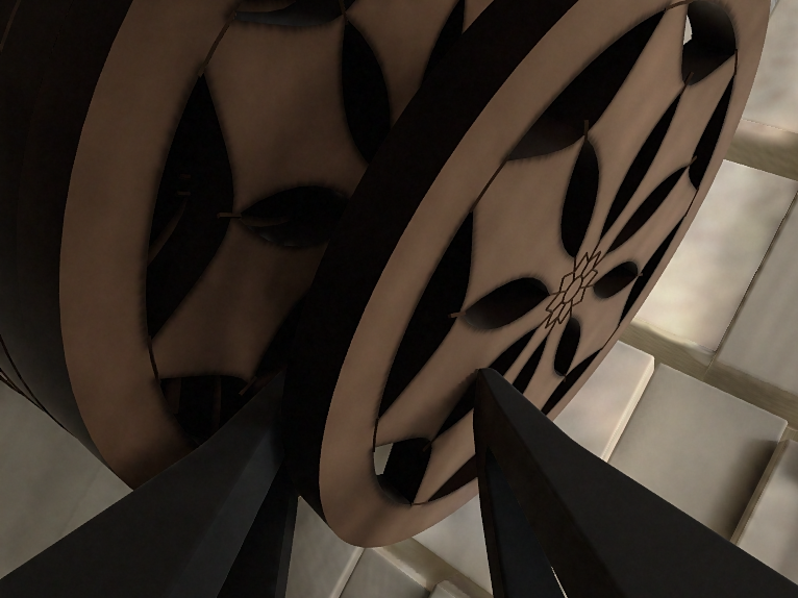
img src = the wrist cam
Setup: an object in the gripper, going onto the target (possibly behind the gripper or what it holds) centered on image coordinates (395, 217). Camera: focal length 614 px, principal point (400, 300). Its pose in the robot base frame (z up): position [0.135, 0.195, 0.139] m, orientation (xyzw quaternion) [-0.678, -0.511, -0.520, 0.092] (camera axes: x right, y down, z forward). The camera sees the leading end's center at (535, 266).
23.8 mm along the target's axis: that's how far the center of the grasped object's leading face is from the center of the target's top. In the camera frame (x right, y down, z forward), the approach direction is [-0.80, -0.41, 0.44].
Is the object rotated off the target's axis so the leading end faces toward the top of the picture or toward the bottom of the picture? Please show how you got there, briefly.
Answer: Leading end at (535, 266)
10 mm back along its center line: (573, 290)
If it were straight, that would be at (578, 285)
The difference has a component of 6.8 px toward the bottom of the picture
At about 4.79 px/mm, that's 6.8 / 4.79 = 1.4 mm
Its tail end leans asin(1.4 / 10) = 8° that way, so its leading end points toward the top of the picture
Final answer: up
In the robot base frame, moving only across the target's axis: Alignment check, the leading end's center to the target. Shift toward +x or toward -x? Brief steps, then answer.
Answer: Move toward the bottom of the picture ≈ 2.1 mm, along [0.82, -0.57, 0.00]
Move further from the camera ≈ -23.4 mm, along [0.57, 0.82, 0.00]
x: 2.1 × 0.82 + -23.4 × 0.57 = -11.6 mm
Final answer: -x
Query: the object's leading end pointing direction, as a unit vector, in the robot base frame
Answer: [-0.07, 0.15, -0.99]
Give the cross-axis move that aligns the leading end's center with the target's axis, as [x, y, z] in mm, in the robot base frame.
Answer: [-11.7, -20.4, 0.0]
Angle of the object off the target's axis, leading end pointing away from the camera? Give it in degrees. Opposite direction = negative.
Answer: 5
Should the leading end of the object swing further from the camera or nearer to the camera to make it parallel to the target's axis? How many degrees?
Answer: nearer, 5°
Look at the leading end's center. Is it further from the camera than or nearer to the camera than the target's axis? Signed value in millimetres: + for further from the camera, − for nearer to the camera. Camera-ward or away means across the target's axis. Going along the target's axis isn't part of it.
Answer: 23.4
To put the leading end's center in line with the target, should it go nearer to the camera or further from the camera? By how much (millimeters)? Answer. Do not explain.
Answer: nearer, 23.4 mm
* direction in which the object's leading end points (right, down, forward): [-0.70, -0.52, 0.49]
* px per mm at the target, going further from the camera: 2.5
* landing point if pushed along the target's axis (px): (445, 228)
